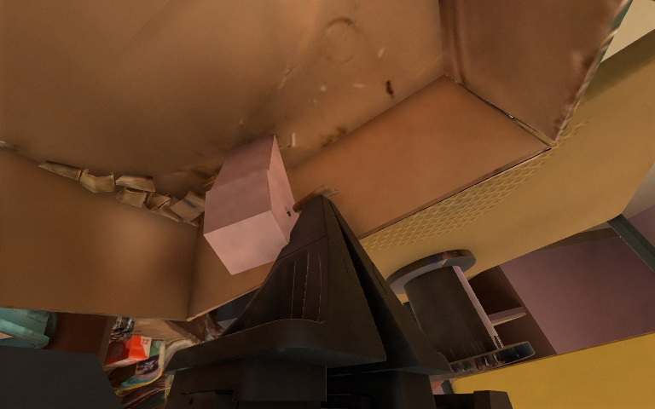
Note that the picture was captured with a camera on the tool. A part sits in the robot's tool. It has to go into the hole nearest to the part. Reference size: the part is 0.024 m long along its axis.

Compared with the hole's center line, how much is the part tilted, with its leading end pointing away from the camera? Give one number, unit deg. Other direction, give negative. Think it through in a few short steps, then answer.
If it were straight, the part would be seen about 77° from end-on
It's seen about 69° from end-on
Its tail end leans 77 - 69 = 8° closer to the camera, so its leading end points farther from the camera
Final answer: 8
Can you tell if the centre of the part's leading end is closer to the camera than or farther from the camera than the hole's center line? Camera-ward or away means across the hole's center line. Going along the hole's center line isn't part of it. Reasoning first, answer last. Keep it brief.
Leading end at (293, 209), hole at (287, 211)
Gap along the axis ≈ 1.5 mm
Pushed straight in, it lands at (291, 210)
Its miss has a component of 3.6 px farther from the camera
Scale that way ≈ 0.51 px/mm
Offset = 3.6 / 0.51 = 7.1 mm
Final answer: Farther
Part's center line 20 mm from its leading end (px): (329, 191)
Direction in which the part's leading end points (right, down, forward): [-0.87, 0.43, 0.23]
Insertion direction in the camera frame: [-0.94, 0.34, 0.09]
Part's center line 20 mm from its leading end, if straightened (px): (331, 195)
